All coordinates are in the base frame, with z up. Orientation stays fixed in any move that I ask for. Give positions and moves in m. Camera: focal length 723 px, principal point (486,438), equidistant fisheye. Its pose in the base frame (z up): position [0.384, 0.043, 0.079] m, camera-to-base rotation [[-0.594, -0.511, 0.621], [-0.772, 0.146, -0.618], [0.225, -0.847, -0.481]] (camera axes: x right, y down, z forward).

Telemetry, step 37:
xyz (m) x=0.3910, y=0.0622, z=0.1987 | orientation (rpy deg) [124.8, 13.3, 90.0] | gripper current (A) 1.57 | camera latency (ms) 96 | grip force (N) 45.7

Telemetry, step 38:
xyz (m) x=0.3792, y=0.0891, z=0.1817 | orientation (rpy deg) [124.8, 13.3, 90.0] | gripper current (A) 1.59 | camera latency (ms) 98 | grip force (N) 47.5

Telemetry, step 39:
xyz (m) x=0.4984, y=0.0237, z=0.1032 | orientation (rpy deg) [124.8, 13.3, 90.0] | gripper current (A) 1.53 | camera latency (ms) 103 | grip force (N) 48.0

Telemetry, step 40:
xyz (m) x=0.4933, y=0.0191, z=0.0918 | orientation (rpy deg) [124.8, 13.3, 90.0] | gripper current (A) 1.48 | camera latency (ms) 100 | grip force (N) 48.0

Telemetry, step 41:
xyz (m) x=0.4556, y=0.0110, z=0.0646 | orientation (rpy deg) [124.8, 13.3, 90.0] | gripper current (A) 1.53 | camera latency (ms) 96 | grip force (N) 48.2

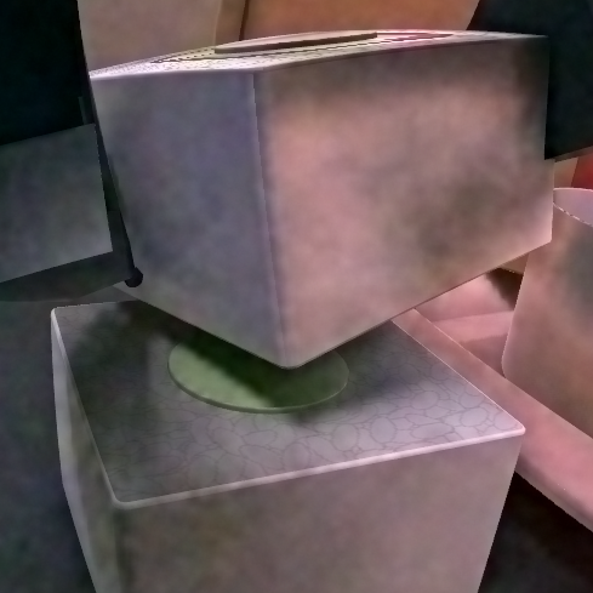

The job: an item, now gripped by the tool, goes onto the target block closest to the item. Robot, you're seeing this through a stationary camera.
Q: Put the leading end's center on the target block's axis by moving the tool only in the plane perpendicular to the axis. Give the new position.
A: x=0.4464, y=0.0194, z=0.0646
